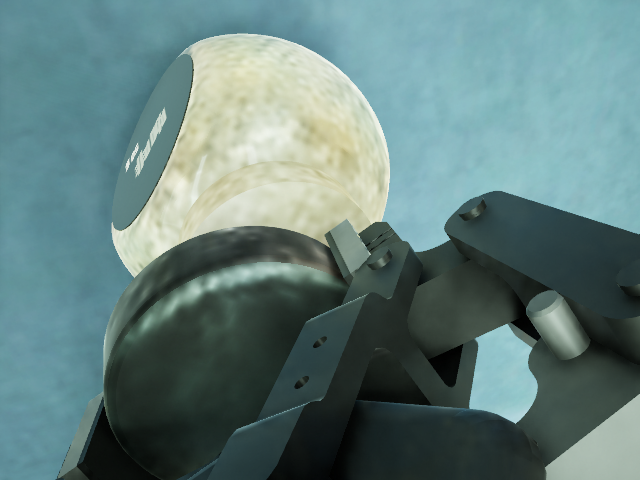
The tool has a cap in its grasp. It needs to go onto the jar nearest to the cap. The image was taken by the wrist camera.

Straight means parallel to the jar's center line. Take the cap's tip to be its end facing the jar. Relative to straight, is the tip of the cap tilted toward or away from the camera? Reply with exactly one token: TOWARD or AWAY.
AWAY
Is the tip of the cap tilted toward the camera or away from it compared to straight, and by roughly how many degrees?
Away from the camera, 3.6°
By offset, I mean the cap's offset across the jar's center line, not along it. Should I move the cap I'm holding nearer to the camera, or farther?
I should move it nearer.
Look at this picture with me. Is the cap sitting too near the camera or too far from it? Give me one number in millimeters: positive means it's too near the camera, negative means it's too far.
-2 mm
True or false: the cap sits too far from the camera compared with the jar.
True
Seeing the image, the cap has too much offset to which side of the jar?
The left
